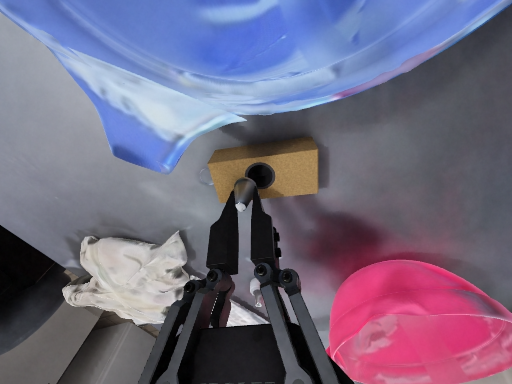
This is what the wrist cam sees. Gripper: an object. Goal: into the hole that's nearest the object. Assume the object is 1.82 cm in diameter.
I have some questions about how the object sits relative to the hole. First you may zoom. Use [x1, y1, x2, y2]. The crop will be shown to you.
[210, 140, 310, 240]
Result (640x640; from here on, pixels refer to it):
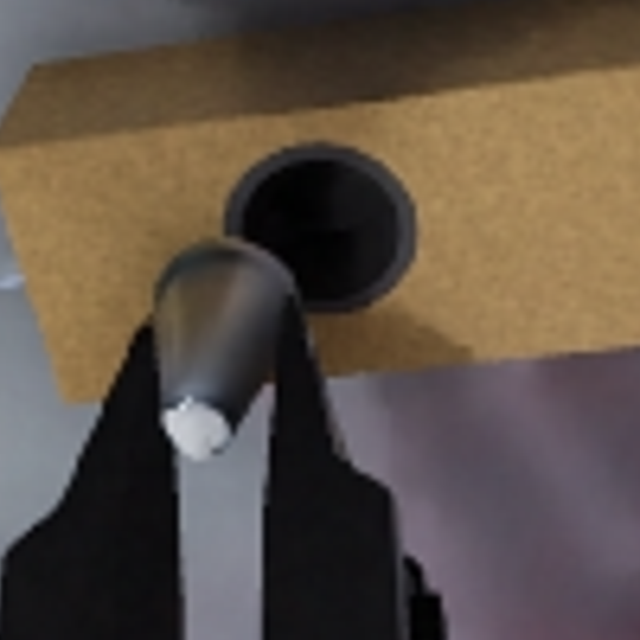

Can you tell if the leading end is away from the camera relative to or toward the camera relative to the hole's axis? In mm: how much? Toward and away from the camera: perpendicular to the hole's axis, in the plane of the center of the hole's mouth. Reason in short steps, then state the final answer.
Leading end at [227, 305], hole at [320, 232]
Gap along the axis ≈ 2.4 mm
Pushed straight in, it lands at [229, 295]
Its miss has a component of 74.5 px away from the camera
Scale that way ≈ 7.02 px/mm
Offset = 74.5 / 7.02 = 10.6 mm
=> 10.6 mm away

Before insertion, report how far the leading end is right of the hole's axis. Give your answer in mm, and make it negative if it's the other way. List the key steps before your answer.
Leading end at [227, 305], hole at [320, 232]
Gap along the axis ≈ 2.4 mm
Pushed straight in, it lands at [229, 295]
Its miss has a component of 81.1 px left
Scale that way ≈ 8.12 px/mm
Offset = 81.1 / 8.12 = 10.0 mm
=> -10.0

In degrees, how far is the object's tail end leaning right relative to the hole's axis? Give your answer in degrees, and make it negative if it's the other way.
-1

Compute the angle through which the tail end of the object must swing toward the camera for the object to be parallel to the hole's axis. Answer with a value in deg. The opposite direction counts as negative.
-5

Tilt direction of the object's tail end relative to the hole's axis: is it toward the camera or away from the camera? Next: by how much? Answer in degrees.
5° toward

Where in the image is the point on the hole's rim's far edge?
[309, 300]

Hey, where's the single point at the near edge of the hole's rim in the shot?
[331, 160]

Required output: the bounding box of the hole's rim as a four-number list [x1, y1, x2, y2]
[240, 159, 400, 301]

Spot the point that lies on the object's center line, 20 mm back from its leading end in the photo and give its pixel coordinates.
[207, 387]

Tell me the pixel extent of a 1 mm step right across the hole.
8.3

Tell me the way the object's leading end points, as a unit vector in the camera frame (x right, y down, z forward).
[0.07, -0.47, 0.88]

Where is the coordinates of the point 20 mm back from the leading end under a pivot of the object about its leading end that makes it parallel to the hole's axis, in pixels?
[209, 400]
